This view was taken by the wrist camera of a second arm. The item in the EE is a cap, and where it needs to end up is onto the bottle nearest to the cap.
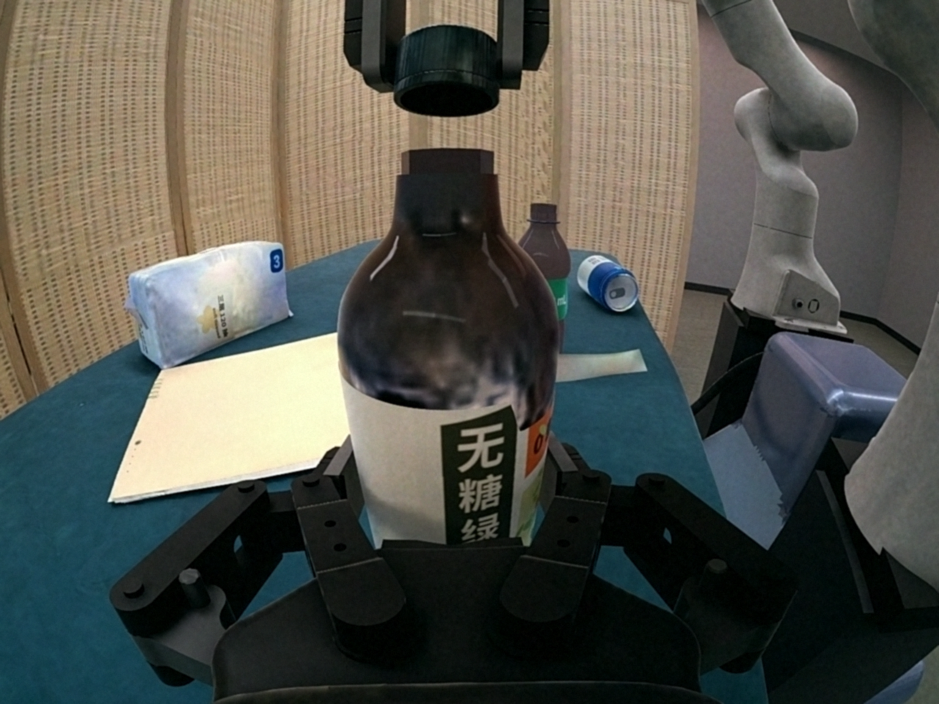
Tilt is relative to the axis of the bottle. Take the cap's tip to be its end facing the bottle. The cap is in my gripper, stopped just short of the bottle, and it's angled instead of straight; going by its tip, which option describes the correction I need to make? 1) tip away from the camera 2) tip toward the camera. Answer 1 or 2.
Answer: 1

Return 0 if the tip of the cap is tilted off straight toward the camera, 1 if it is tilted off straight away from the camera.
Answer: 0
